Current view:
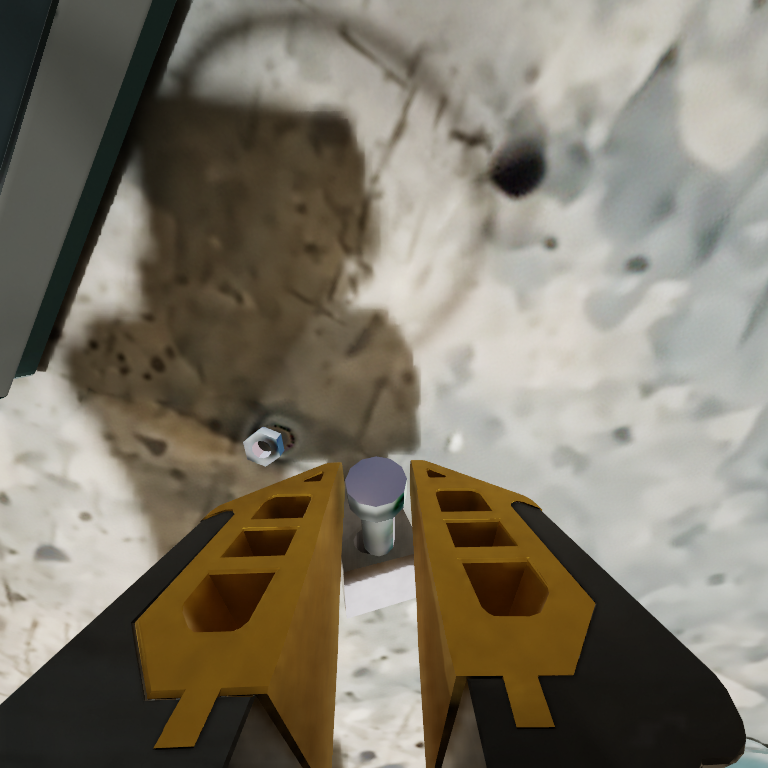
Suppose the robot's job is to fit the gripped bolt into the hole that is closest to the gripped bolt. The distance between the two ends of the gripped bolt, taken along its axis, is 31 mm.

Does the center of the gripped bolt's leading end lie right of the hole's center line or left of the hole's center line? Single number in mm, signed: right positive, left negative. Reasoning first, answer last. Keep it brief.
Leading end at x=378, y=539, hole at x=370, y=539
Gap along the axis ≈ 5.0 mm
Pushed straight in, it lands at x=379, y=551
Its miss has a component of 8.0 px right
Scale that way ≈ 2.78 px/mm
Offset = 8.0 / 2.78 = 2.9 mm
Final answer: 2.9
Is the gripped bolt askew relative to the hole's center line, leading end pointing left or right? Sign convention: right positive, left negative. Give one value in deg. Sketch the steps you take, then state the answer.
Leading end at x=378, y=539
30 mm back along its center line: x=376, y=481
If it were straight, that would be at x=376, y=462
The difference has a component of 1.0 px left
At about 3.27 px/mm, that's 1.0 / 3.27 = 0.3 mm
Its back end leans asin(0.3 / 30) = 1° that way, so its leading end points right
Final answer: 1
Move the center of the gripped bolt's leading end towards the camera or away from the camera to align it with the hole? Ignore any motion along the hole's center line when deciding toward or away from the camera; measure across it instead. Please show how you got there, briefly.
Leading end at x=378, y=539, hole at x=370, y=539
Gap along the axis ≈ 5.0 mm
Pushed straight in, it lands at x=379, y=551
Its miss has a component of 12.6 px towards the camera
Scale that way ≈ 2.24 px/mm
Offset = 12.6 / 2.24 = 5.6 mm
Final answer: away
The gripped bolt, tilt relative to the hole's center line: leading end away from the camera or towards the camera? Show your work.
If it were straight, the gripped bolt would be seen about 46° from end-on
It's seen about 30° from end-on
Its back end leans 46 - 30 = 16° towards the camera, so its leading end points away from the camera
Final answer: away
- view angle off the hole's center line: 46 degrees
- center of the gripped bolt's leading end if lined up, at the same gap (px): x=370, y=528
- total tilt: 16 degrees
